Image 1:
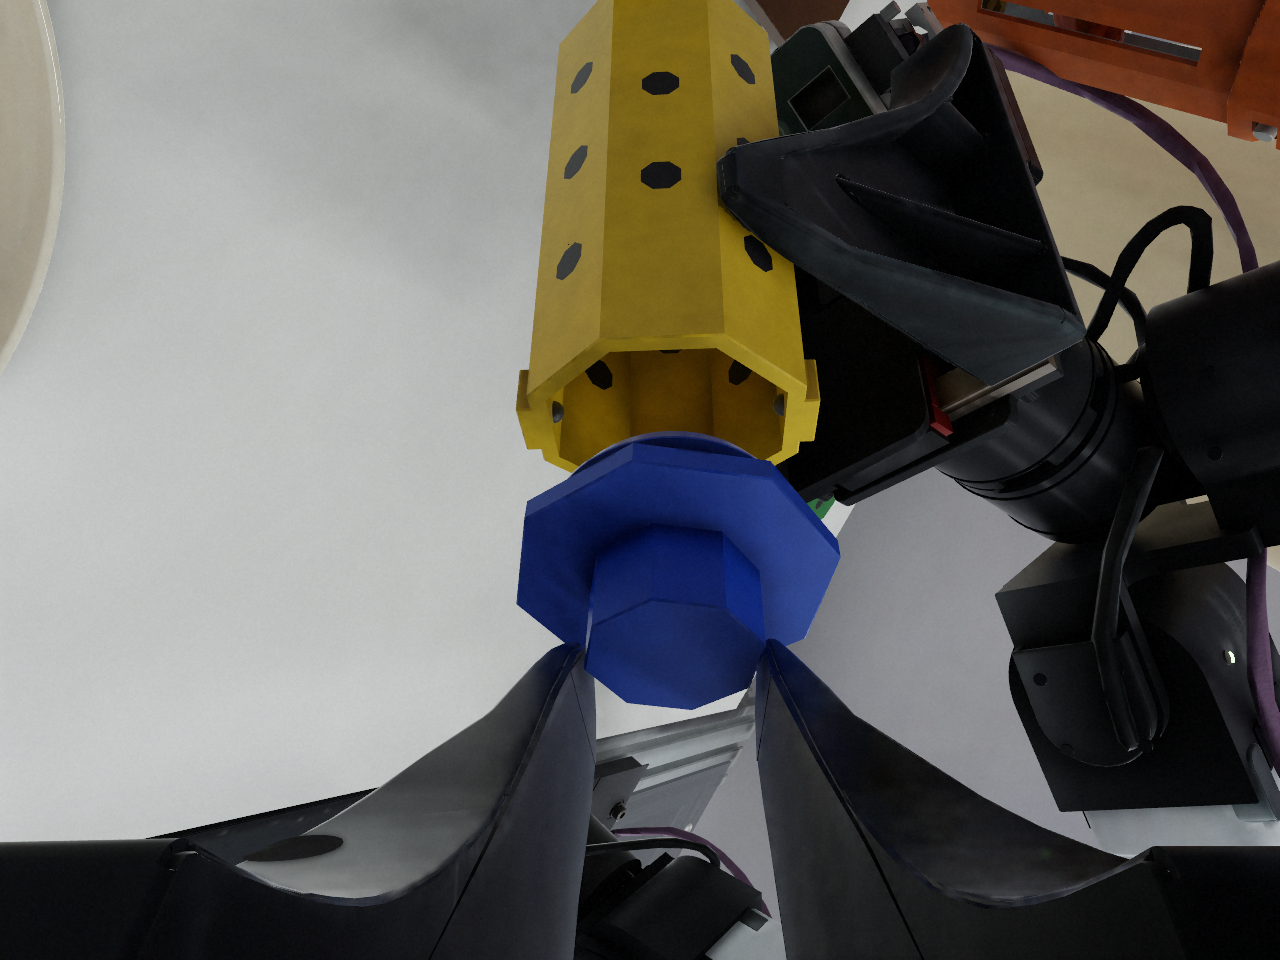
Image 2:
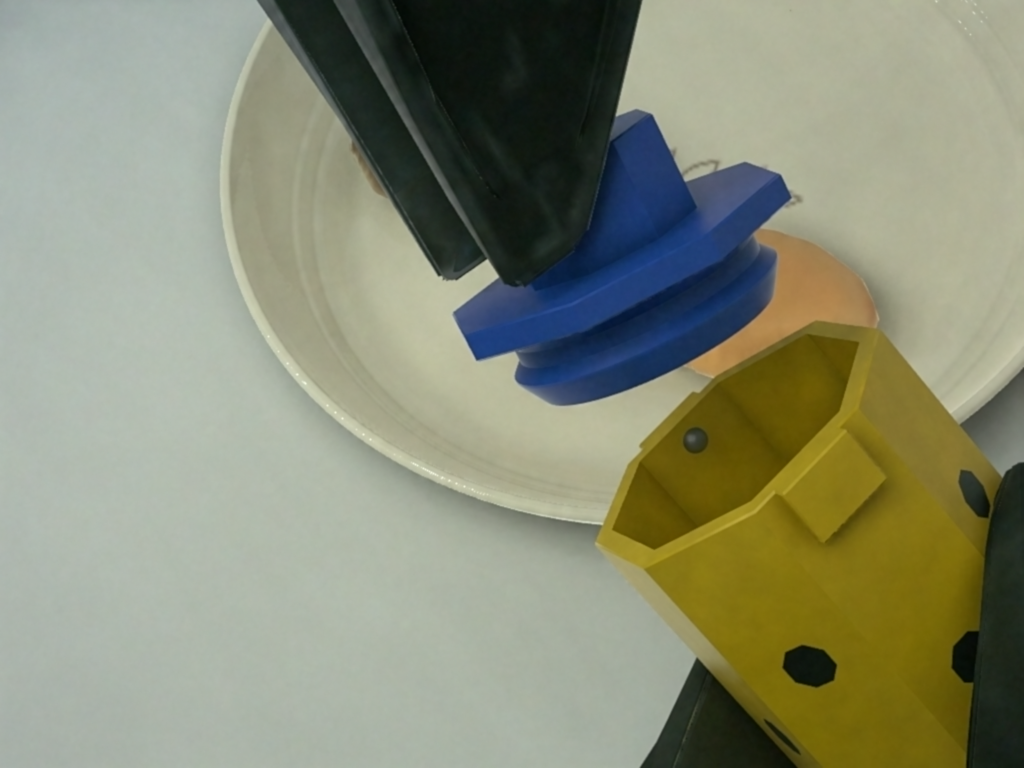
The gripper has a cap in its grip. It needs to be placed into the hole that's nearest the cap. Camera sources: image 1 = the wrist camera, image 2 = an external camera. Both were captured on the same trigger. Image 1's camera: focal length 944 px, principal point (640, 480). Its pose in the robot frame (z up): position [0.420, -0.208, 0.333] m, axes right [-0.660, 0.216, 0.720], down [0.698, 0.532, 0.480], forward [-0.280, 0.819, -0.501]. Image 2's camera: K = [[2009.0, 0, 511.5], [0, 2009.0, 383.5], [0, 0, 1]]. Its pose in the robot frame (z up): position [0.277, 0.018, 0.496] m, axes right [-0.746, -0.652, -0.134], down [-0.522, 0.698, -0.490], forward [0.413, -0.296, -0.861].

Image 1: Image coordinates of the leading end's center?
(673, 512)

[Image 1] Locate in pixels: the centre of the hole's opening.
(667, 426)

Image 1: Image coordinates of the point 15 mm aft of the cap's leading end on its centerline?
(673, 582)

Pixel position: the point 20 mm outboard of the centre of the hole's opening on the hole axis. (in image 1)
(668, 527)

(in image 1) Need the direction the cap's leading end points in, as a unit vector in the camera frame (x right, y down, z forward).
[0.03, -0.67, 0.74]

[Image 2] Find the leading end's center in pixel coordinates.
(658, 343)

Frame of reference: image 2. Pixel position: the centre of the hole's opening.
(732, 438)

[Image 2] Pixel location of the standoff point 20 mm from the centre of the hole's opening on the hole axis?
(641, 333)

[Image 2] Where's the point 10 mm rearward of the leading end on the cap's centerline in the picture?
(626, 277)

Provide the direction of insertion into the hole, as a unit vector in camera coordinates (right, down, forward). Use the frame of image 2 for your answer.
[0.64, 0.72, 0.27]

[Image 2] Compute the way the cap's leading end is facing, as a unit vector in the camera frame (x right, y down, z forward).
[0.45, 0.87, 0.22]

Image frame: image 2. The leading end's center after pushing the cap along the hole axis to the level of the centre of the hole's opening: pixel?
(738, 435)

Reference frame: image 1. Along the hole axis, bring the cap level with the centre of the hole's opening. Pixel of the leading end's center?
(672, 424)

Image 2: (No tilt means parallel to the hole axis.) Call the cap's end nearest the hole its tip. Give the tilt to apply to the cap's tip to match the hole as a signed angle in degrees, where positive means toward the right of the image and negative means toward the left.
+14°

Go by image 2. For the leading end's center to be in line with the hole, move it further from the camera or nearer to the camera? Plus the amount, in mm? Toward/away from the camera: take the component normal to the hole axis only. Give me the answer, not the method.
Further, 1 mm

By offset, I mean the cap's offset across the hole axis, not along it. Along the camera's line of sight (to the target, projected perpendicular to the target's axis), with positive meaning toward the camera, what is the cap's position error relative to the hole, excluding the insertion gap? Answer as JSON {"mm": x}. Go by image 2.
{"mm": 1}

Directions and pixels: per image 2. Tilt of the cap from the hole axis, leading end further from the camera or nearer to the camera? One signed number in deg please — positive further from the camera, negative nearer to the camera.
-3

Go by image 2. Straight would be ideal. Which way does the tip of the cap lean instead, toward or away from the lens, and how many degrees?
Toward the lens, 3°
